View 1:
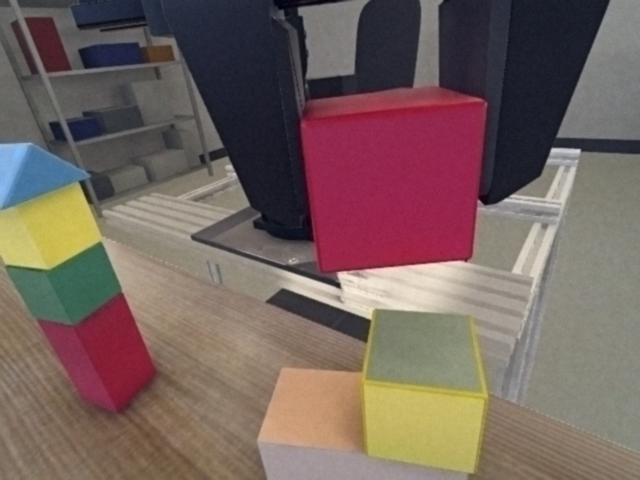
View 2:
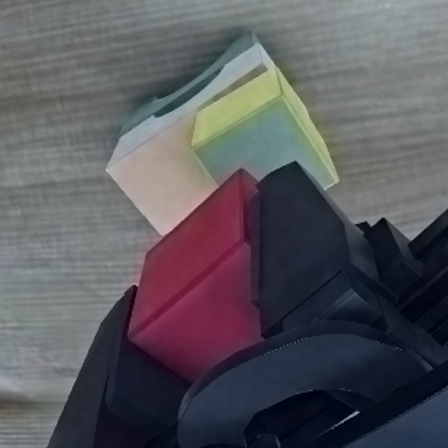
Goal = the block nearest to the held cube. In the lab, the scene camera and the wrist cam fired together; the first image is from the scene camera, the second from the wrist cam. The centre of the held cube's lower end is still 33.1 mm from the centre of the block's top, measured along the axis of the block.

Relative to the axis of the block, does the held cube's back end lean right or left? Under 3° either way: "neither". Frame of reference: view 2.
neither

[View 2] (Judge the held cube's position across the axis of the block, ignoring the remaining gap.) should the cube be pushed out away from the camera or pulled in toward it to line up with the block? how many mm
pulled in toward the camera, 5.1 mm

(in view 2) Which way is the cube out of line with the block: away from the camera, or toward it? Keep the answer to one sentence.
It is out of line away from the camera.

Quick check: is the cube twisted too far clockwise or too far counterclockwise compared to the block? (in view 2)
counterclockwise

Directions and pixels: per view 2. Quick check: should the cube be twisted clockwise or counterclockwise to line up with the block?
clockwise

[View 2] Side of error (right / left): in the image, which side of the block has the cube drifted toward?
Left

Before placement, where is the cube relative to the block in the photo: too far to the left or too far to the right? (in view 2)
It's too far to the left.
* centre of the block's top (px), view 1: (421, 344)
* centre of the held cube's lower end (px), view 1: (384, 236)
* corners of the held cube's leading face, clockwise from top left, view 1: (318, 218), (433, 206), (473, 261), (318, 275)
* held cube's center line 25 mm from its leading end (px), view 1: (380, 125)
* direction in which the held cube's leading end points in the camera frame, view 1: [0.11, 0.88, 0.45]
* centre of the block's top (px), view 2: (265, 167)
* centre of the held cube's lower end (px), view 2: (239, 251)
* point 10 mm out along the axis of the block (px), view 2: (267, 183)
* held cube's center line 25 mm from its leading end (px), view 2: (241, 320)
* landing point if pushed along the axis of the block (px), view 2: (237, 186)
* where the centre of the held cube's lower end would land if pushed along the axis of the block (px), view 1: (386, 344)

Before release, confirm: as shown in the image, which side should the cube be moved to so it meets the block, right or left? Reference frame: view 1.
Right

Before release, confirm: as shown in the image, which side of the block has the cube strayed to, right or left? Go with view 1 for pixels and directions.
Left
